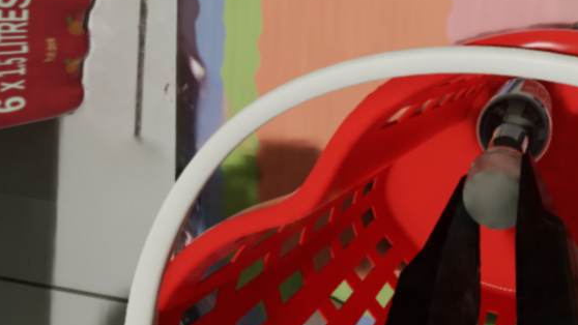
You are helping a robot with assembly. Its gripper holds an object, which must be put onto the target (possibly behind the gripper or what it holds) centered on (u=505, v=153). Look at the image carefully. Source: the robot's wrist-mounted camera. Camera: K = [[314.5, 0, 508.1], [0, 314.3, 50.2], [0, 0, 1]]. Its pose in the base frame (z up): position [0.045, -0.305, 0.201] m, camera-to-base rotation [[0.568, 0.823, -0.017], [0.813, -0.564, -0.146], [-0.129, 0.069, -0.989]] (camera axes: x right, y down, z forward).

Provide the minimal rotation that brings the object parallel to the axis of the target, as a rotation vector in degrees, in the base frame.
[-5, -3, 0]
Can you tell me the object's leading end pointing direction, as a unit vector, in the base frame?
[-0.06, 0.09, -0.99]
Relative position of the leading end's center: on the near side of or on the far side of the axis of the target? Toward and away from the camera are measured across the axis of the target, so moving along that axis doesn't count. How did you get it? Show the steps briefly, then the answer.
Leading end at x=503, y=173, target at x=505, y=153
Gap along the axis ≈ 10.9 mm
Pushed straight on, it lands at x=507, y=160
Its miss has a component of 5.5 px to the far side
Scale that way ≈ 2.48 px/mm
Offset = 5.5 / 2.48 = 2.2 mm
So: Far side
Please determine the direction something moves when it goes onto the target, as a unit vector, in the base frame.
[0.00, 0.00, -1.00]
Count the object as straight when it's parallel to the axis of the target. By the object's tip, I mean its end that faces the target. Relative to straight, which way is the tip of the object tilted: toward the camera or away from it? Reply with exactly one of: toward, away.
toward
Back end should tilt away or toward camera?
toward
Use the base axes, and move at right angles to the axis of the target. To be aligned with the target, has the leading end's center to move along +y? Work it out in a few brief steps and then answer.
Move right ≈ -1.8 mm, along [0.80, 0.60, 0.00]
Move to the far side ≈ -2.2 mm, along [0.60, -0.80, 0.00]
y: -1.8 × 0.6 + -2.2 × -0.8 = 0.7 mm
So: Yes
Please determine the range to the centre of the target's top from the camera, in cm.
12.8 cm
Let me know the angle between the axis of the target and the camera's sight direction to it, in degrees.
24°
